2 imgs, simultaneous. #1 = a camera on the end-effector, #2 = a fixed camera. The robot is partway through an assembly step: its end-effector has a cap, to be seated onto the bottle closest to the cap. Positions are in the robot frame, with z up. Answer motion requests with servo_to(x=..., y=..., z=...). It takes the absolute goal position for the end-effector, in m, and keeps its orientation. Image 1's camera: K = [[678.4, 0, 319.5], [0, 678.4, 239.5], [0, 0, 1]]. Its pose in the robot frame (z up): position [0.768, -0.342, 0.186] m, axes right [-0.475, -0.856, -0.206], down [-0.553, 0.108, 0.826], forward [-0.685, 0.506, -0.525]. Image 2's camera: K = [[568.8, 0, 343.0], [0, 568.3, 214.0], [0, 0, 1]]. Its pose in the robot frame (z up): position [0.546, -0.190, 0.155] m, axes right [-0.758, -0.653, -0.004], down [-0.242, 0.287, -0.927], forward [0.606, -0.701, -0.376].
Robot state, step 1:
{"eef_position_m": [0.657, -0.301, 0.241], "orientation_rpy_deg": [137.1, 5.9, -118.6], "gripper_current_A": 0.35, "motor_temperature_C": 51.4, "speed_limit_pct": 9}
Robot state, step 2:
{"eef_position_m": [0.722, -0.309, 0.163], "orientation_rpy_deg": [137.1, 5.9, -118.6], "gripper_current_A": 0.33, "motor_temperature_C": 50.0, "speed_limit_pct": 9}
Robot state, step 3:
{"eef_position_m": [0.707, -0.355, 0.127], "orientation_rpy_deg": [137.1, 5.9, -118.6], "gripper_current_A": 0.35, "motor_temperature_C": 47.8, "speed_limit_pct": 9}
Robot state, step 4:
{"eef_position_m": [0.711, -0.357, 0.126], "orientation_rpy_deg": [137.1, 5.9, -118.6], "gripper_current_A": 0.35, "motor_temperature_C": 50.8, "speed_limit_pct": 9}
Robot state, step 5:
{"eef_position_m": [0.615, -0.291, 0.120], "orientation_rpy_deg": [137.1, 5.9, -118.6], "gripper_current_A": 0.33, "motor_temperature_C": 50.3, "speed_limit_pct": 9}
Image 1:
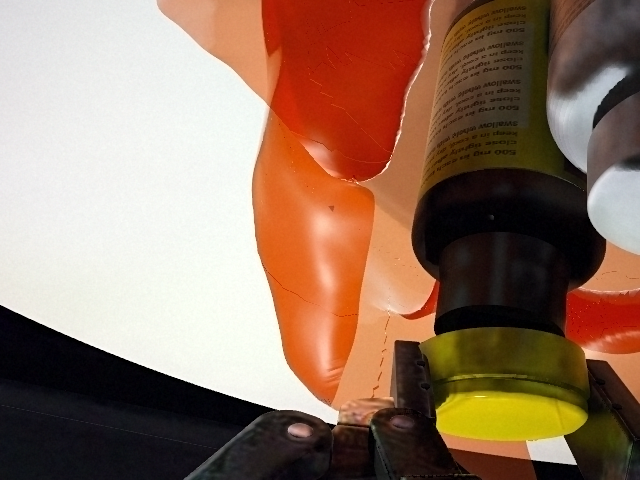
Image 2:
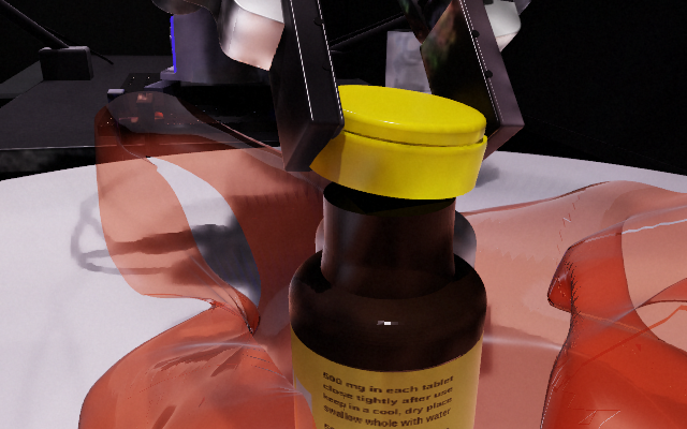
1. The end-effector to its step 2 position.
servo_to(x=0.722, y=-0.309, z=0.163)

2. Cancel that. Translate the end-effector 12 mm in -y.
servo_to(x=0.615, y=-0.303, z=0.120)
